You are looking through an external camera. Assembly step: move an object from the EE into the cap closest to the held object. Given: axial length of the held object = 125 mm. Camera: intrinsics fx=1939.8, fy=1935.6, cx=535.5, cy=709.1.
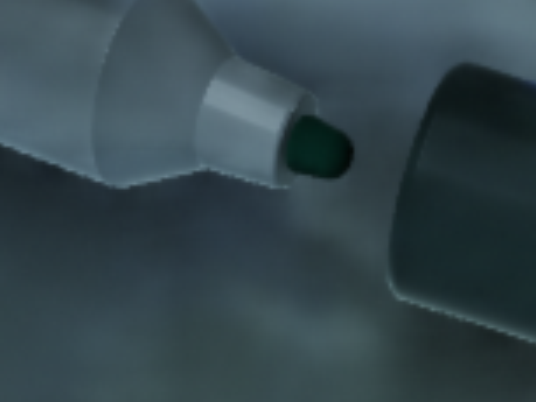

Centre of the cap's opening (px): (427, 179)
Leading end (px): (349, 161)
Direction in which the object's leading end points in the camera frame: [0.92, 0.38, -0.13]
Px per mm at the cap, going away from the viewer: 2.8
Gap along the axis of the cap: 5 mm
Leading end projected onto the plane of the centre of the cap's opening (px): (419, 183)
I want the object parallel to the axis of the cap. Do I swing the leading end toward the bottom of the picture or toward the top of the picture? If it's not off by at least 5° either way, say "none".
none
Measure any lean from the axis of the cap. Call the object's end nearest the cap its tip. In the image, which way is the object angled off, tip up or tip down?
Tip down
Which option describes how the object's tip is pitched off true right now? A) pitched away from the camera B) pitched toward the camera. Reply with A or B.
B
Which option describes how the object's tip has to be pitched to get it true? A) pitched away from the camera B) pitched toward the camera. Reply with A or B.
A
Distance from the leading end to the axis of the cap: 2 mm
